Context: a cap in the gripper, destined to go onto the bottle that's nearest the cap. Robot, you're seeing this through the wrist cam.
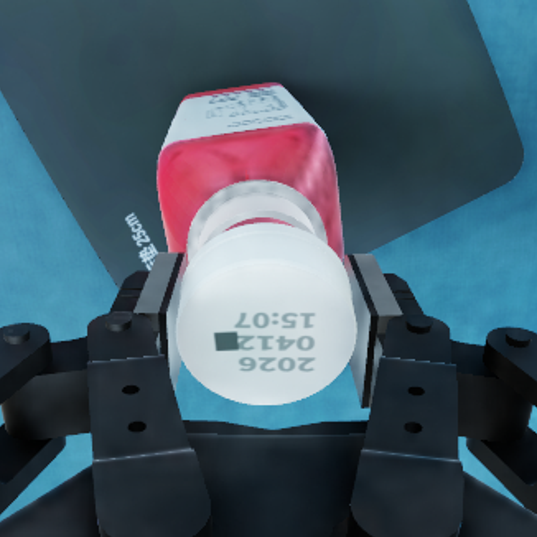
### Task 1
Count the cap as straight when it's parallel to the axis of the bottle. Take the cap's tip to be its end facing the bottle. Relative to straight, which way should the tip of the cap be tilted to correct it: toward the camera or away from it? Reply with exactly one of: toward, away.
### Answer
away

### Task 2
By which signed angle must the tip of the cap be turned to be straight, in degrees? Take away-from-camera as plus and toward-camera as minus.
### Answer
+8°

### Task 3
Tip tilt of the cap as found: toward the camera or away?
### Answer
As found, the tip is tilted 8° toward the camera.

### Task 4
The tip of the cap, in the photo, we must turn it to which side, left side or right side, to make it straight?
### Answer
left

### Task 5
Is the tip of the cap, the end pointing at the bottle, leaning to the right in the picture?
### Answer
Yes

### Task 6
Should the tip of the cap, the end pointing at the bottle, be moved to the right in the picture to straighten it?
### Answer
No
